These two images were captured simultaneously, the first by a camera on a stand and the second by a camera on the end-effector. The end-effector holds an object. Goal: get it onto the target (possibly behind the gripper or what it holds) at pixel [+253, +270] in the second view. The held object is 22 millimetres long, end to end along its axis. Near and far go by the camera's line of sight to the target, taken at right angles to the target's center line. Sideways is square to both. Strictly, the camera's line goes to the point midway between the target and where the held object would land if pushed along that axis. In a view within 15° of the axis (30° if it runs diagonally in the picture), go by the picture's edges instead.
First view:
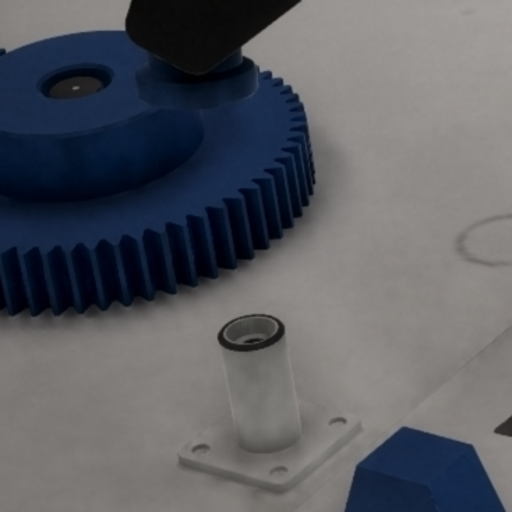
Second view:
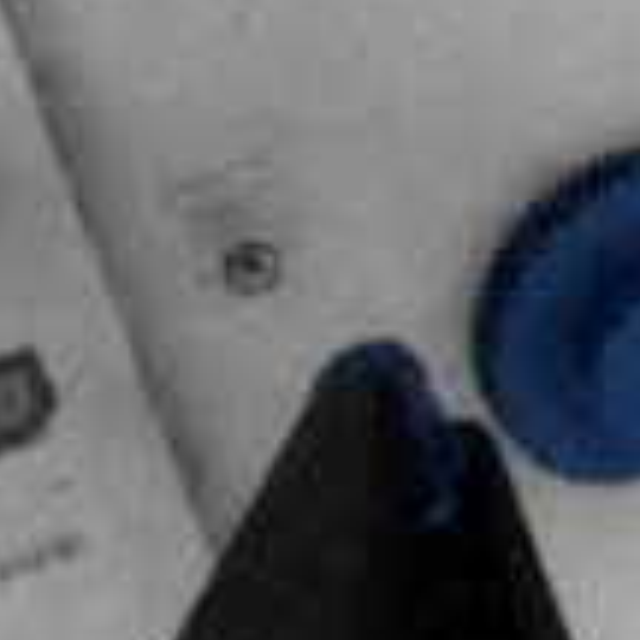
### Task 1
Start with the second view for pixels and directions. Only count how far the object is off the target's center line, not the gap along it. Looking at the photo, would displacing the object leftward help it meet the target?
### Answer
Yes
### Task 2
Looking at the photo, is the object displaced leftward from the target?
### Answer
No
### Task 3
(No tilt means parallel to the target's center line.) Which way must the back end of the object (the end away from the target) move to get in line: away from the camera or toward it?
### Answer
Toward it
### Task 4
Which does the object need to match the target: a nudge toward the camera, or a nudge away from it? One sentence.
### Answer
It needs a nudge toward the camera.
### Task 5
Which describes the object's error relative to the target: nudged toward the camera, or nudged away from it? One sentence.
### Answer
It's nudged away from the camera.
